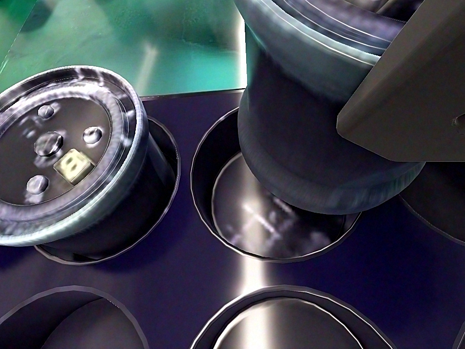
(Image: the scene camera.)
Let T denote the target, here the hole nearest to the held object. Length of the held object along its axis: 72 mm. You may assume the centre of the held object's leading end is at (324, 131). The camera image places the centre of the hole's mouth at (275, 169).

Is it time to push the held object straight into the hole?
Not yet. Tilt the held object's tail end 5° left and 4° farther from the camera, pivoting on its bottom. Move the held object 17.1 mm left and 16.9 mm closer to the camera. Then slide it straight in.
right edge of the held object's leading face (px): (415, 147)
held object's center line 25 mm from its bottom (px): (343, 92)
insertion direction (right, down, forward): [0.12, 0.45, 0.88]
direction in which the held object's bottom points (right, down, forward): [0.05, 0.37, 0.93]
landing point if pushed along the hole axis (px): (321, 141)
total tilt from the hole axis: 6°
